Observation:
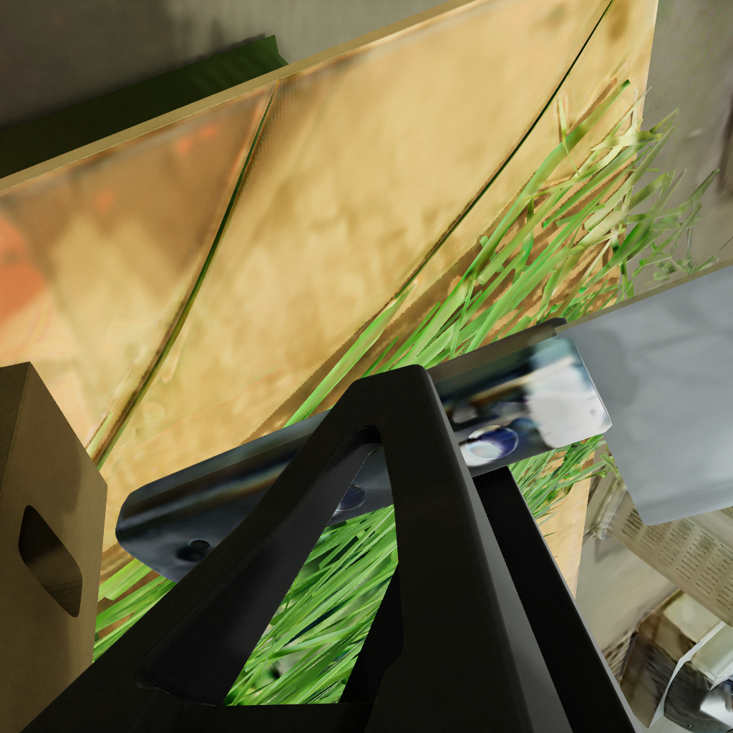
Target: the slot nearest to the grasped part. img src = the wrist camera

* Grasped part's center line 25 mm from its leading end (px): (236, 517)
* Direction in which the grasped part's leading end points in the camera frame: [-0.91, 0.31, 0.27]
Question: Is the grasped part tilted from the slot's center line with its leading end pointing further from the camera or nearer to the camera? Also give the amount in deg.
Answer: Further, 20°
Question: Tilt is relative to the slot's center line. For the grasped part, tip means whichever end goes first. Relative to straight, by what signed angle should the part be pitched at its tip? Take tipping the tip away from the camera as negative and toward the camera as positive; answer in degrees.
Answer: +20°
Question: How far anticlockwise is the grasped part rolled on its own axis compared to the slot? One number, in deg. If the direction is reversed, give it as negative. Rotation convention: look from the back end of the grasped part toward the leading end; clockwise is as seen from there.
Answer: -2
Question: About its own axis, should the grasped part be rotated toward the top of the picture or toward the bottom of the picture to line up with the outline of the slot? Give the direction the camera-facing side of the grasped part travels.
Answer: Down
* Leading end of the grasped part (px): (140, 545)
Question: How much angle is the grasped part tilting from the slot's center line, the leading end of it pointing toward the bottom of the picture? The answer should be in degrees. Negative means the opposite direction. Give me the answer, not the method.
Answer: 3
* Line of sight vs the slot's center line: 68°
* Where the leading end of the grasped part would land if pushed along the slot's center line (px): (43, 567)
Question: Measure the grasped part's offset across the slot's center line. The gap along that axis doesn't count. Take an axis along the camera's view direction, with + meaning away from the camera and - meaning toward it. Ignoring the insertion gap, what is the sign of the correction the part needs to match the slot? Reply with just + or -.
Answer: +
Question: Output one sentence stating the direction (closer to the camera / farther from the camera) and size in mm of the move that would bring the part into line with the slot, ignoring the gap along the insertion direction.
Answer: Move it 5 mm farther from the camera.
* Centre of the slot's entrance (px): (53, 564)
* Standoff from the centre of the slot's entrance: 22 mm
